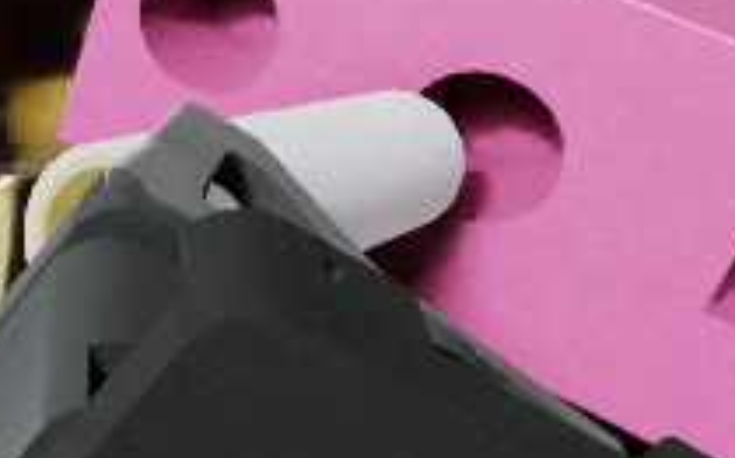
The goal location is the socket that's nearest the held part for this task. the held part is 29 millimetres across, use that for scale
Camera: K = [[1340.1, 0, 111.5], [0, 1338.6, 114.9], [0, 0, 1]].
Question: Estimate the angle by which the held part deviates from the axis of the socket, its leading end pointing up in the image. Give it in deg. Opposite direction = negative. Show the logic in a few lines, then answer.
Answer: Leading end at (395, 159)
50 mm back along its center line: (292, 190)
If it were straight, that would be at (318, 259)
The difference has a component of 58.9 px up in the image
At about 5.09 px/mm, that's 58.9 / 5.09 = 11.6 mm
Its tail end leans asin(11.6 / 50) = 13° that way, so its leading end points down in the image
So: -13

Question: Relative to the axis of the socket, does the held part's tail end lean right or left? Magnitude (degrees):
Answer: 7° left

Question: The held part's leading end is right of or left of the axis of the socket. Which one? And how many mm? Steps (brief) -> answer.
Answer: Leading end at (395, 159), socket at (479, 148)
Gap along the axis ≈ 11.3 mm
Pushed straight in, it lands at (410, 141)
Its miss has a component of 70.1 px left
Scale that way ≈ 4.76 px/mm
Offset = 70.1 / 4.76 = 14.7 mm
So: 14.7 mm left

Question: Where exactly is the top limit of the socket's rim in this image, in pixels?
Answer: (488, 71)

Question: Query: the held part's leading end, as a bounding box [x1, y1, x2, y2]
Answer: [331, 90, 464, 228]

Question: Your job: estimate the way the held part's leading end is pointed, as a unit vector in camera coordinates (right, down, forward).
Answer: [0.54, -0.08, 0.84]
